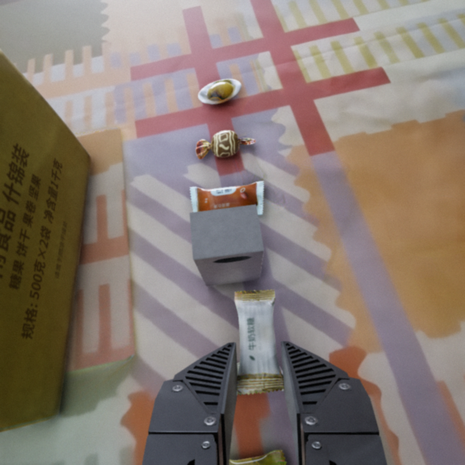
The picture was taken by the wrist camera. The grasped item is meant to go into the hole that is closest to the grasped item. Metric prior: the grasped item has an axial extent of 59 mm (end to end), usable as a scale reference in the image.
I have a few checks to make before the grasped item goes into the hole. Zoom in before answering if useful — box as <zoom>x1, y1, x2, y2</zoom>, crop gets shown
<zoom>130, 230, 330, 430</zoom>
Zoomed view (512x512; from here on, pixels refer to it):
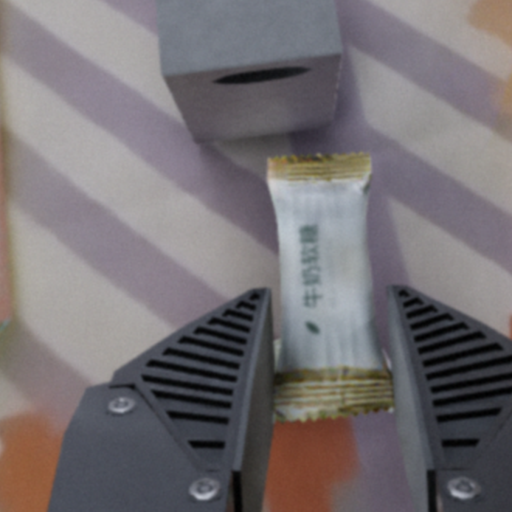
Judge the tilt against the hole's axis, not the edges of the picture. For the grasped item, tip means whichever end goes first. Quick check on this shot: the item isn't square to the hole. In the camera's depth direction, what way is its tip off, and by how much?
Away from the camera, 4°
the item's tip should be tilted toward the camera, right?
yes
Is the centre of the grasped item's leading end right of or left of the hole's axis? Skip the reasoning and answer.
right
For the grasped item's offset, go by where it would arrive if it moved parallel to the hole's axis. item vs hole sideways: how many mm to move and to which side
10.9 mm, left
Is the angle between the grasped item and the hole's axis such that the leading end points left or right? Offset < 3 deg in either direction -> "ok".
right
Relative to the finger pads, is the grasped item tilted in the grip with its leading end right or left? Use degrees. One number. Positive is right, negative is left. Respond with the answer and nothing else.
-1
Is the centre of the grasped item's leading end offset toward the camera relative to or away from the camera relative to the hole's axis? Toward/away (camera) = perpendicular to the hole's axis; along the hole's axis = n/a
away
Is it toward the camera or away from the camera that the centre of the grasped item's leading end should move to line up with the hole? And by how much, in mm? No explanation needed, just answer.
7.8 mm toward
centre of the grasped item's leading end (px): (318, 153)
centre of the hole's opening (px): (263, 75)
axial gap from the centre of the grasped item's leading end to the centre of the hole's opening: 19.3 mm
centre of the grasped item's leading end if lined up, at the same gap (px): (272, 152)
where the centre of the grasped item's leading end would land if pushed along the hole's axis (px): (307, 79)
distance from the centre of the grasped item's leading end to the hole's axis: 13.4 mm
